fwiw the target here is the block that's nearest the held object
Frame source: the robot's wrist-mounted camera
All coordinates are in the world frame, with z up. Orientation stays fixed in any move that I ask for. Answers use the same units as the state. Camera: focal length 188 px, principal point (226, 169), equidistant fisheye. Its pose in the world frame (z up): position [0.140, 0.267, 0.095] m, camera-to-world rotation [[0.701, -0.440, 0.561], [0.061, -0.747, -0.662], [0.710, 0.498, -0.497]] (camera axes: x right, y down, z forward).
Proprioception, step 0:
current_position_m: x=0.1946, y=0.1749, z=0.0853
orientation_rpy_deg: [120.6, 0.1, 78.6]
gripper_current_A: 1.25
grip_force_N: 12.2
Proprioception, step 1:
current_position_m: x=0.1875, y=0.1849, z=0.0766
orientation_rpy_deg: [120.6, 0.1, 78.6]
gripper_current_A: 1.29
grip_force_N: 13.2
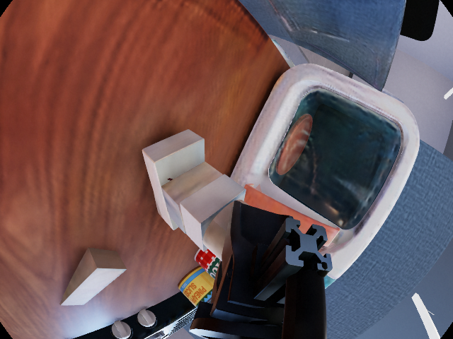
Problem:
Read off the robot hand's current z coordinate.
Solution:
0.0766
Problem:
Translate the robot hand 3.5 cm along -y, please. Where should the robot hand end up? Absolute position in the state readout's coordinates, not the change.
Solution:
x=0.1875, y=0.1499, z=0.0766
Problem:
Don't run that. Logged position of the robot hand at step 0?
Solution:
x=0.1946, y=0.1749, z=0.0853
